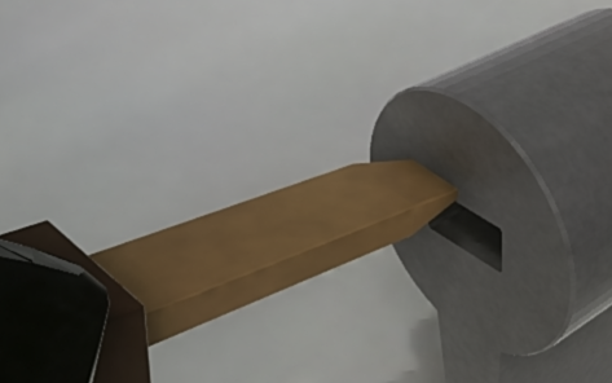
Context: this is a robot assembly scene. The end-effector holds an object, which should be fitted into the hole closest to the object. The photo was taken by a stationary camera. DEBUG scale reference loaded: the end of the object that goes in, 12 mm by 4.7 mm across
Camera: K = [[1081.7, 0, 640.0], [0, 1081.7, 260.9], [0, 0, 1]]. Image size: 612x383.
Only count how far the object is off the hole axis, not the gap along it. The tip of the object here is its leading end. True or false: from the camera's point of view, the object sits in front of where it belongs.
True
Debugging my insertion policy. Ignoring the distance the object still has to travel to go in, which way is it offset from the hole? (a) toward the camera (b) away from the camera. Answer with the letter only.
a
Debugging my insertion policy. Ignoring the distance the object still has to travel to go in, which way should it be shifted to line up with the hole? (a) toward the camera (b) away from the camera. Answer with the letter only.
b
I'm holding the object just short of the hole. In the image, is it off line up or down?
up
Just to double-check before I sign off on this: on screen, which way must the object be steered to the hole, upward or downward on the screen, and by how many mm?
Downward, 8 mm
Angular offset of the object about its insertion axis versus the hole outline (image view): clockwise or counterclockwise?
clockwise
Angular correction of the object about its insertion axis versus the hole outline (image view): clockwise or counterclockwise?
counterclockwise
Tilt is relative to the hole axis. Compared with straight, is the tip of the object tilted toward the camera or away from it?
The tip is tilted 5° away from the camera.
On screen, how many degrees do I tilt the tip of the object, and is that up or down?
5°, up
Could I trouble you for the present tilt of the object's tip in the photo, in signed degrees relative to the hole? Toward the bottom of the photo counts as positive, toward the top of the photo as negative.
+5°
